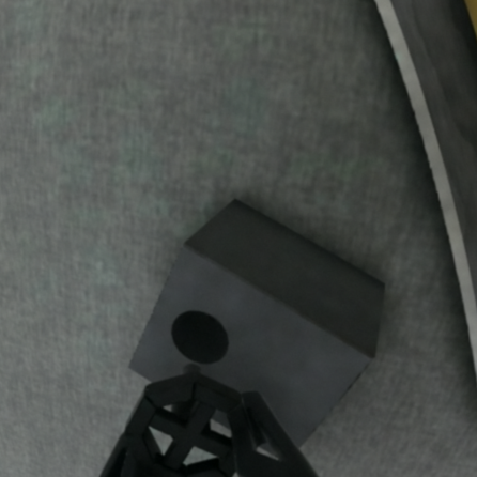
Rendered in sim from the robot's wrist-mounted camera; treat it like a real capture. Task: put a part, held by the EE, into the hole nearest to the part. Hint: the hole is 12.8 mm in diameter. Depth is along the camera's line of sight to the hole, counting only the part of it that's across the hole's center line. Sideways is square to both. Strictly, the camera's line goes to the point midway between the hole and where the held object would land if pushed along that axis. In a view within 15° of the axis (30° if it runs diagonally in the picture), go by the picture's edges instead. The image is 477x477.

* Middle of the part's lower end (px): (191, 368)

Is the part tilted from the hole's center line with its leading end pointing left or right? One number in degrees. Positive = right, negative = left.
-13
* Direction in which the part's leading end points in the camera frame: [-0.04, -0.29, 0.95]

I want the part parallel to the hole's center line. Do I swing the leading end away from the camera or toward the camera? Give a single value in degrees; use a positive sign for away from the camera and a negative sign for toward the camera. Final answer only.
-20

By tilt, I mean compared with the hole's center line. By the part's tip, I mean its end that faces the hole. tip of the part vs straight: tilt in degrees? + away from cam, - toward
+20°
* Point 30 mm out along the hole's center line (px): (134, 426)
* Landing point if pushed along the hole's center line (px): (197, 360)
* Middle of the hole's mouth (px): (199, 338)
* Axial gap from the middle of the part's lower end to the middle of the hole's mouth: 3.3 mm

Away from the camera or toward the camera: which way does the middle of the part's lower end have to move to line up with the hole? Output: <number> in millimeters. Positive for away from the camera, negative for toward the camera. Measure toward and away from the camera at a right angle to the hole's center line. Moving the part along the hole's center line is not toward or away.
-5.3
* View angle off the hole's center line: 38 deg
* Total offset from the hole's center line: 5.8 mm
